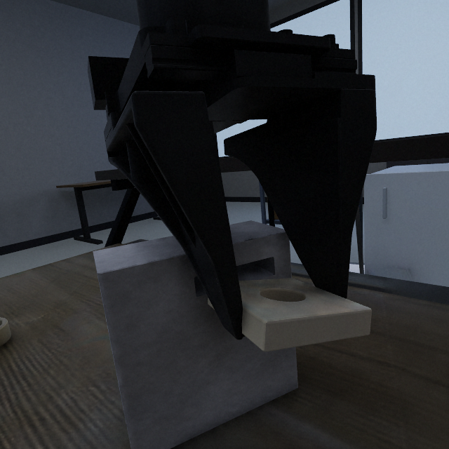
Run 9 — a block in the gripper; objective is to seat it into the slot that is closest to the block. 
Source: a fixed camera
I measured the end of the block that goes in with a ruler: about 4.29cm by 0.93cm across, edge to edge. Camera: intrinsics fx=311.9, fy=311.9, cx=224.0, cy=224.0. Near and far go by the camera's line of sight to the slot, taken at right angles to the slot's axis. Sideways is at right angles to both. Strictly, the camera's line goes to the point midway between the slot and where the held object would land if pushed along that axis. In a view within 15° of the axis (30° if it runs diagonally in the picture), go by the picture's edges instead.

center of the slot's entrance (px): (237,275)
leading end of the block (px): (252,289)
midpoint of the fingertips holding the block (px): (284,315)
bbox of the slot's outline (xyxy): [193, 256, 275, 297]
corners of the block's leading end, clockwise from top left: (207,281), (292,277), (291,296), (206,303)
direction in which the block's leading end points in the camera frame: [-0.40, -0.08, 0.91]

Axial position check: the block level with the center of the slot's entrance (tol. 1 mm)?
no
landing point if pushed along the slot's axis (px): (237,280)
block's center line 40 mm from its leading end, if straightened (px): (313,330)

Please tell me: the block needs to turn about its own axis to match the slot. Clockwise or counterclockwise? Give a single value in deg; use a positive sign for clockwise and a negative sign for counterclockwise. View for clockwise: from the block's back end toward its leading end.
-11

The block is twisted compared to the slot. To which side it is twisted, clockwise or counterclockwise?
Clockwise

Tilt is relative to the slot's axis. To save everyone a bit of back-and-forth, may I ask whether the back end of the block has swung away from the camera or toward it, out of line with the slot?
Toward

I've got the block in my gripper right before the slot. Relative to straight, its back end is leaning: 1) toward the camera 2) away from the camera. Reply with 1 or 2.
1

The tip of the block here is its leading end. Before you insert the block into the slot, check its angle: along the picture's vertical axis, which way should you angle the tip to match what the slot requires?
Up

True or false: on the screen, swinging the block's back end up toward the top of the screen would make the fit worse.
True

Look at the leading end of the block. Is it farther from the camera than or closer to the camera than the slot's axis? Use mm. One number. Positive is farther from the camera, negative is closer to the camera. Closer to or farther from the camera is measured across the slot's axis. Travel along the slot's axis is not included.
1

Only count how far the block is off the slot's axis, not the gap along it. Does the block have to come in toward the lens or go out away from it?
in

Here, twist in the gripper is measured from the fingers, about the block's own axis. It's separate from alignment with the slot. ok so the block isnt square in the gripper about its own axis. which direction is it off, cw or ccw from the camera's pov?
cw
